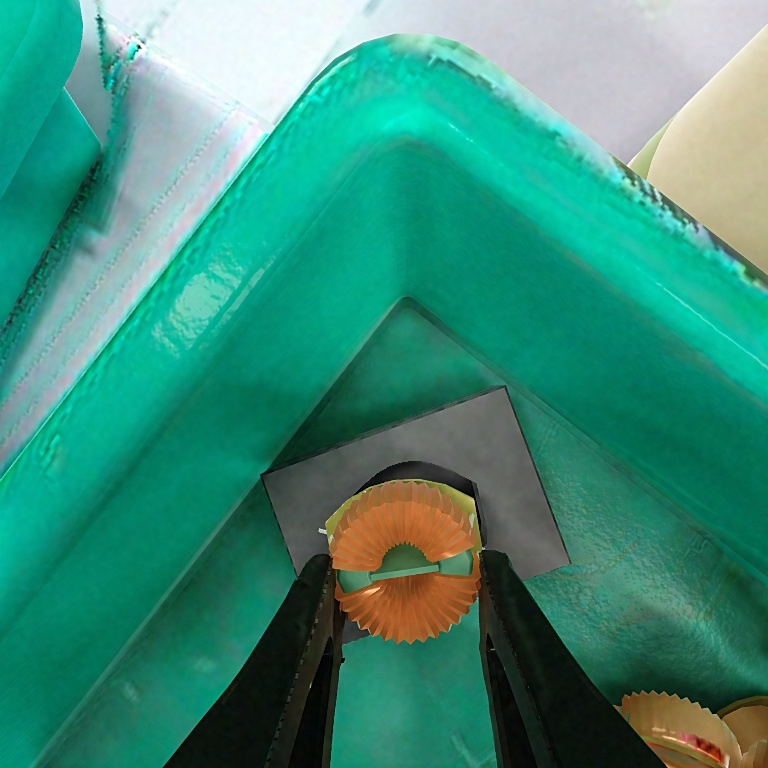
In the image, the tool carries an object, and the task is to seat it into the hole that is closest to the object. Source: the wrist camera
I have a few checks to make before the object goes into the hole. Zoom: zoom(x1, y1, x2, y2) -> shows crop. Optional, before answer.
zoom(310, 390, 580, 660)
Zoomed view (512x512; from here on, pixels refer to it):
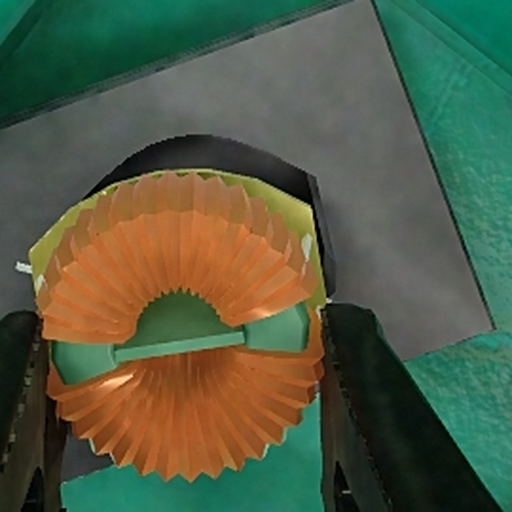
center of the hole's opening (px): x=199, y=254
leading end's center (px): x=176, y=287
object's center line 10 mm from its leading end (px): x=176, y=325
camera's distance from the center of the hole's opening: 12.6 cm
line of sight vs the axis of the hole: 15°
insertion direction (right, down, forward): [0.02, 0.01, 1.00]
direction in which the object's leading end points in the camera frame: [0.05, -0.08, 1.00]
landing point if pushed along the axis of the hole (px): x=175, y=256
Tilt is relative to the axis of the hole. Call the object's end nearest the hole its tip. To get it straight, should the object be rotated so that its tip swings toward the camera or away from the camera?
Away from the camera
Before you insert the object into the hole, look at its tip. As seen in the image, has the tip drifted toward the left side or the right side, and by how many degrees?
The right side, 2 degrees
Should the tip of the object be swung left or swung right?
It should be swung left.
